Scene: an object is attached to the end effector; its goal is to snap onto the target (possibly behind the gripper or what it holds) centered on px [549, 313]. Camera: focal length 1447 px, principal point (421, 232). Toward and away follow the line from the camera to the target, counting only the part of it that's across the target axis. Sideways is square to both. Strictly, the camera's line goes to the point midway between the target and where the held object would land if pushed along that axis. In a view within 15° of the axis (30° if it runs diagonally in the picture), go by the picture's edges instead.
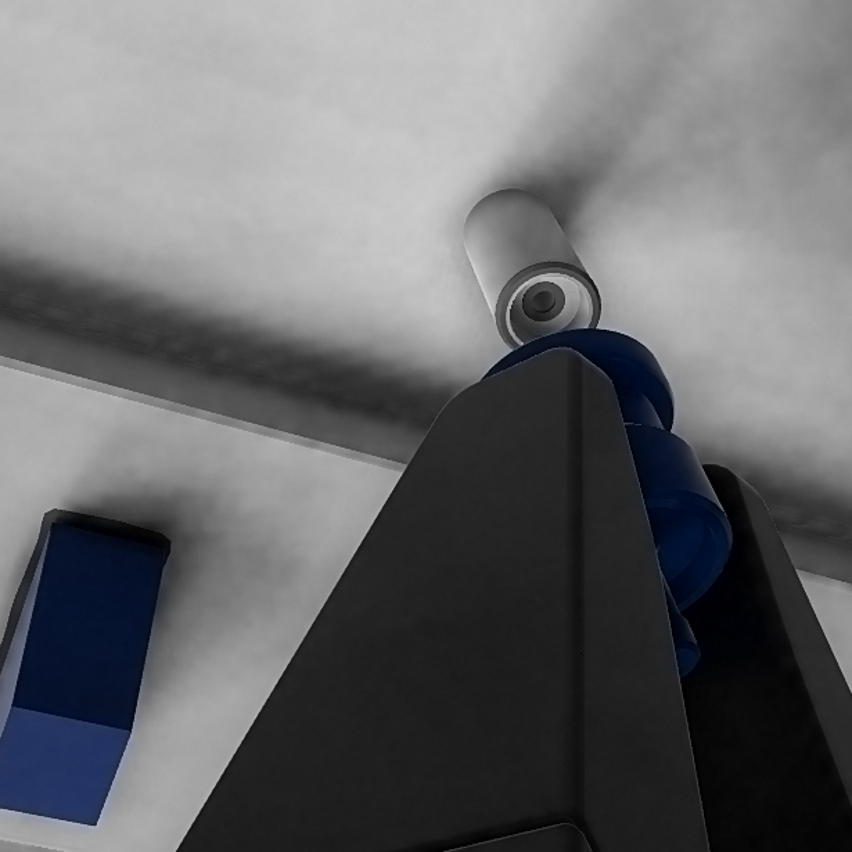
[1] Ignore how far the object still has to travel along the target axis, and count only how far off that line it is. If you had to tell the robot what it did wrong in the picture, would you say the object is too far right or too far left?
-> I'd say it's too far left.
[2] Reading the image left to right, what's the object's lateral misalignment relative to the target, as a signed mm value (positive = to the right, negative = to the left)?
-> -2.0 mm
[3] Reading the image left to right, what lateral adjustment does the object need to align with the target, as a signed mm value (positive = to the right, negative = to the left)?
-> +2.0 mm
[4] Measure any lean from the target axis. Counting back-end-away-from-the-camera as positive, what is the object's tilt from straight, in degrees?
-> 15 degrees
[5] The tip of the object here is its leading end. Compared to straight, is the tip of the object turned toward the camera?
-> Yes
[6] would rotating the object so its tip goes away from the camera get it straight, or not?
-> yes
